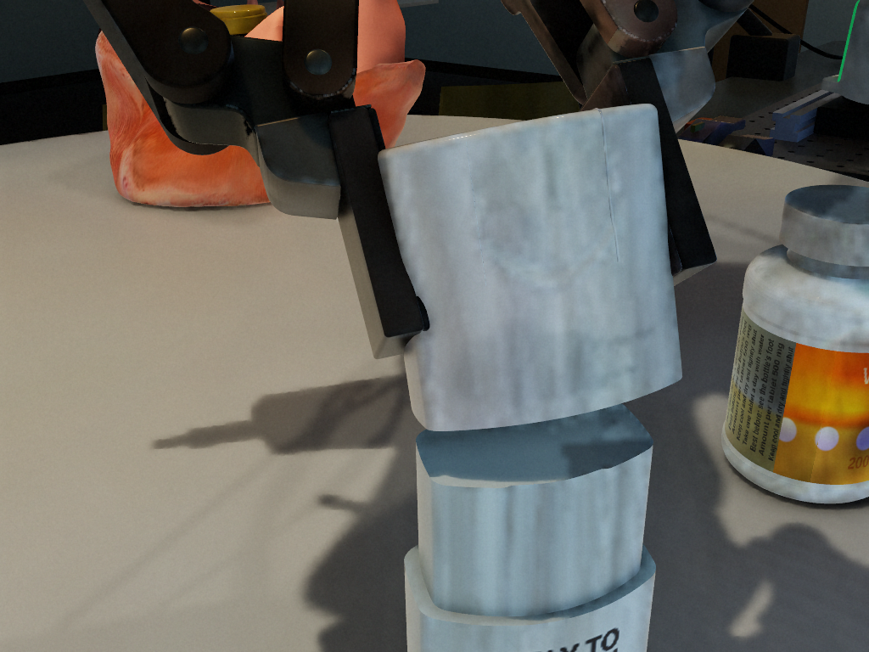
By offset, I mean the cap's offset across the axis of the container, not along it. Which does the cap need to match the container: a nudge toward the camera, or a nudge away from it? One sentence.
It needs a nudge toward the camera.

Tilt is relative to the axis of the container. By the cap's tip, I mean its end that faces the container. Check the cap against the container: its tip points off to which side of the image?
Right

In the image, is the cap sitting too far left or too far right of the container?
Right

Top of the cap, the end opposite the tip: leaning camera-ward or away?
Away
